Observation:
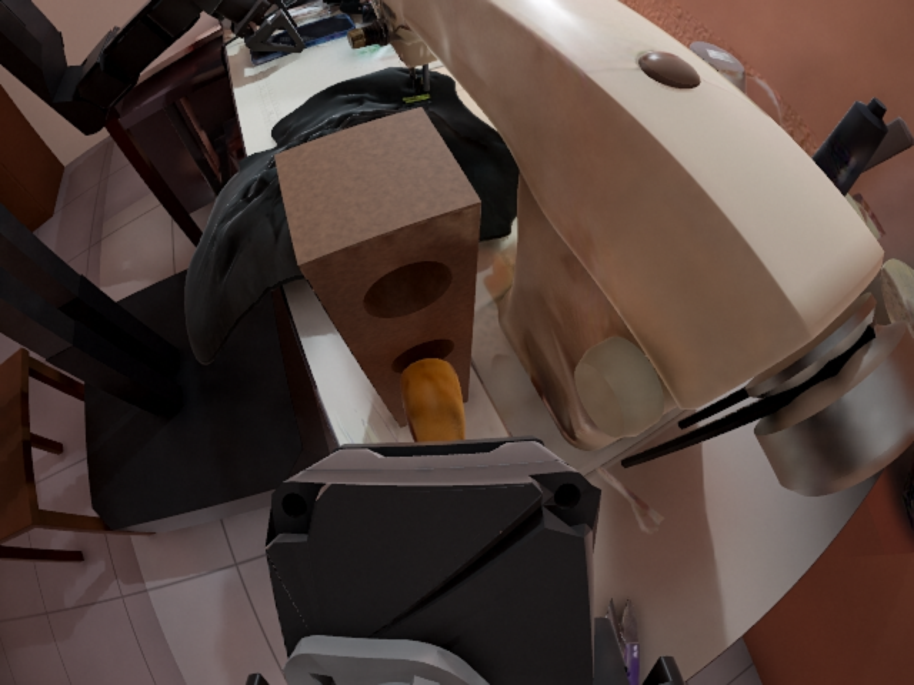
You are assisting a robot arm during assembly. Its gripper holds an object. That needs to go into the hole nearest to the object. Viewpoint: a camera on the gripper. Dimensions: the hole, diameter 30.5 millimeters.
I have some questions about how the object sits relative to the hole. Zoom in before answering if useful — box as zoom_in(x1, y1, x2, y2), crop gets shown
zoom_in(340, 300, 520, 480)
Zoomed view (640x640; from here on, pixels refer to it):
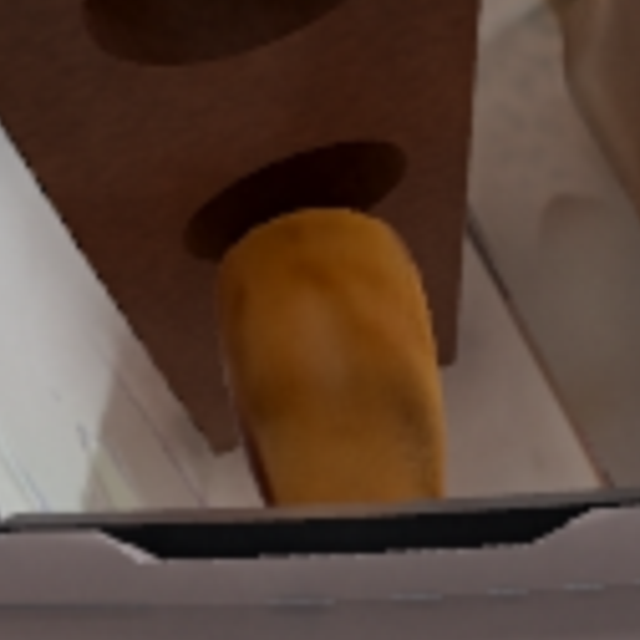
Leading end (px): (304, 225)
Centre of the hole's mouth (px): (295, 203)
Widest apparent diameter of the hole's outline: 242 px
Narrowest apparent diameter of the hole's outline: 87 px
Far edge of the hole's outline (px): (311, 241)
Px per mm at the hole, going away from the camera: 2.9
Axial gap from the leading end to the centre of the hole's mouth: 4.0 mm
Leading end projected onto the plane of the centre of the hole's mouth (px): (292, 197)
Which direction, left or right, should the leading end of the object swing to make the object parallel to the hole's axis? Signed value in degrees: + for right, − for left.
-11
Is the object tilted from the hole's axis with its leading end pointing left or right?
Right
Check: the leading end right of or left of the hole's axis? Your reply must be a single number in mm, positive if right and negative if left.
0.0
